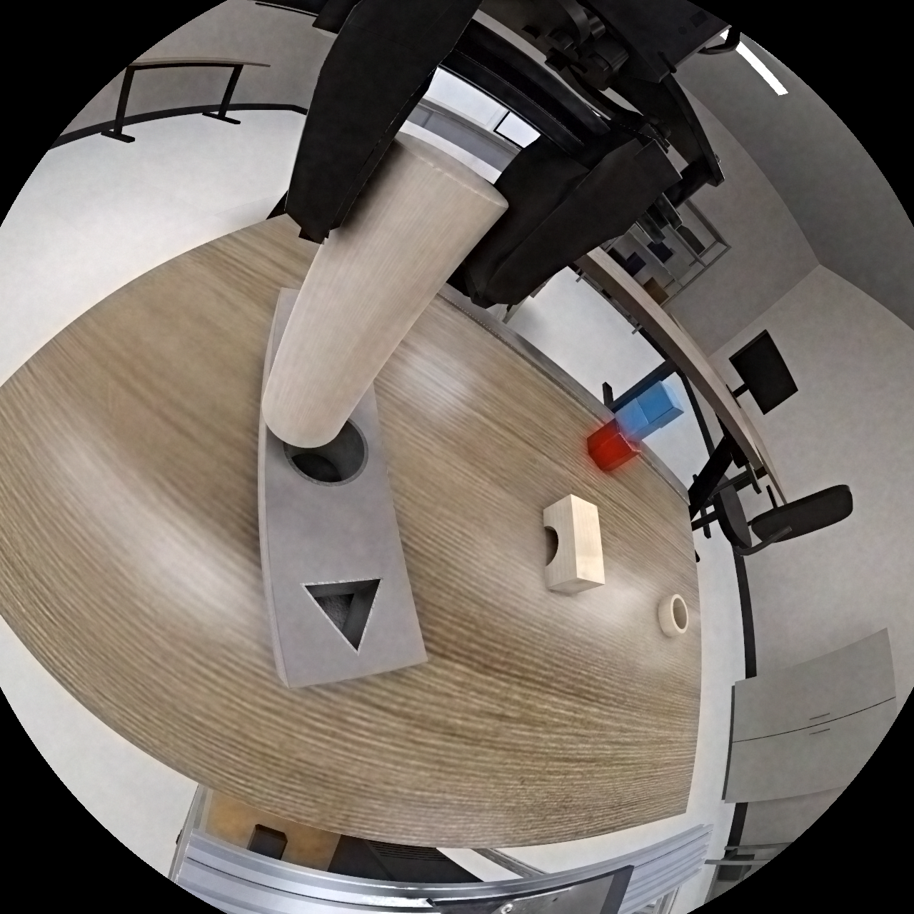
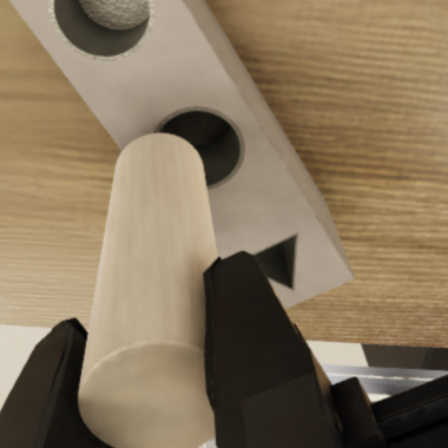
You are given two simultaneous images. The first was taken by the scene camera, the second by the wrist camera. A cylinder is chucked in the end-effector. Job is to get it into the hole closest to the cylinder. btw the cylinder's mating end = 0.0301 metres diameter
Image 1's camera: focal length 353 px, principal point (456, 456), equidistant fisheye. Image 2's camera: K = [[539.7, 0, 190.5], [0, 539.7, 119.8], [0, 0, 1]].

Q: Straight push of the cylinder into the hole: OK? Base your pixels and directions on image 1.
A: Not yet. Swing the cylinder's rear end 4° left, pivoting on its leading end. Move the cylinder 13 mm right and 1 mm towards the camera. Then guide it straight in.
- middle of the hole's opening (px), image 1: (326, 445)
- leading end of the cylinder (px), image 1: (302, 411)
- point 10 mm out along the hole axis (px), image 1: (333, 430)
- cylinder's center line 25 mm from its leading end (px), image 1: (325, 363)
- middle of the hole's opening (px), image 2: (197, 150)
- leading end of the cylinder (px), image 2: (159, 172)
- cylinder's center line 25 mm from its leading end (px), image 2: (159, 212)
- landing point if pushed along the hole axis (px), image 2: (162, 153)
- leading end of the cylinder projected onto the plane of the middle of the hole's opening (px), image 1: (296, 431)
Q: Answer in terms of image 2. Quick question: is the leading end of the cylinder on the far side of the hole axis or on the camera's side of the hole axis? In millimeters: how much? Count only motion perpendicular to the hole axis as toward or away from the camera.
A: 3 mm to the far side
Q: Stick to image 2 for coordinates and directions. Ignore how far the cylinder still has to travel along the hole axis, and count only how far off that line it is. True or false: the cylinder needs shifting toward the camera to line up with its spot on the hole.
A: True
